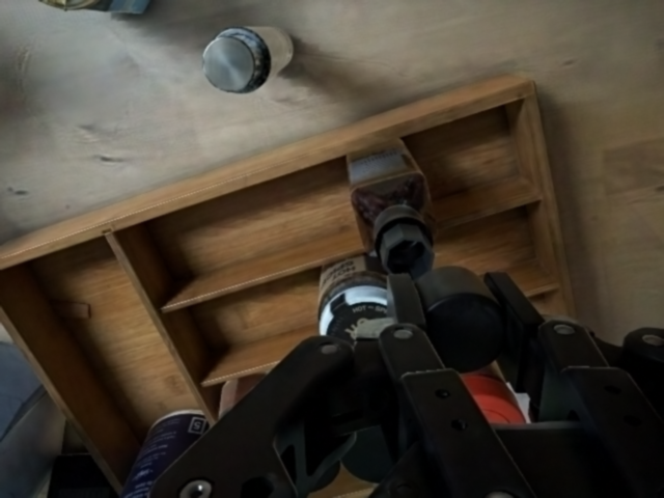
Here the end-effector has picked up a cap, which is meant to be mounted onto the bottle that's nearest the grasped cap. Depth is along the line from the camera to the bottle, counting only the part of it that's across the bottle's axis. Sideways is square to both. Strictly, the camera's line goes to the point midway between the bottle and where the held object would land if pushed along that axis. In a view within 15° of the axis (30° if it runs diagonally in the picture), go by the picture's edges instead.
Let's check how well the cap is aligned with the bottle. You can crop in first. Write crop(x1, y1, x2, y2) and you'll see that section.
crop(350, 150, 550, 350)
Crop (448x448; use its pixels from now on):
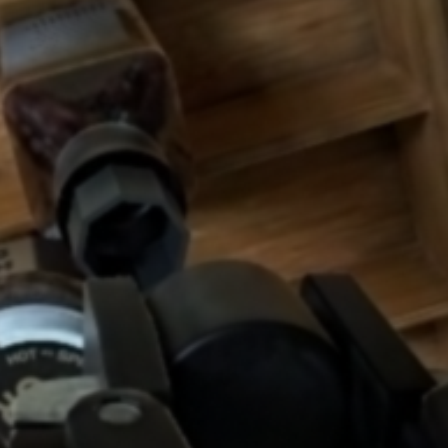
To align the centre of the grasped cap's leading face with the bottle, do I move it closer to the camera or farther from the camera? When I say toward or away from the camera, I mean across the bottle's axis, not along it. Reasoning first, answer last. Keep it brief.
Leading end at (220, 341), bottle at (132, 247)
Gap along the axis ≈ 48.6 mm
Pushed straight on, it lands at (165, 212)
Its miss has a component of 21.4 px closer to the camera
Scale that way ≈ 4.97 px/mm
Offset = 21.4 / 4.97 = 4.3 mm
Final answer: farther
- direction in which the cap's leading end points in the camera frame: [-0.01, -0.38, 0.93]
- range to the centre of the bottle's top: 22.0 cm
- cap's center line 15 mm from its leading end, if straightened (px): (243, 396)
